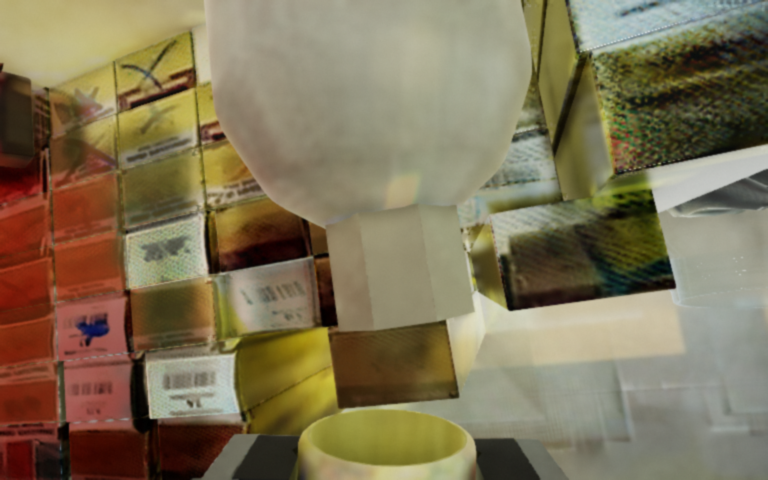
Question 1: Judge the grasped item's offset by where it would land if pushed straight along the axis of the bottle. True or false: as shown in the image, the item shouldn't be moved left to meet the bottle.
True
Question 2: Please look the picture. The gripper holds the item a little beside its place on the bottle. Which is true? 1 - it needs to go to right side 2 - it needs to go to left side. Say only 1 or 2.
1
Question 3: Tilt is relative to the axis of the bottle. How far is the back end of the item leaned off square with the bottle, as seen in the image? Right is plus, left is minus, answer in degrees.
-10°
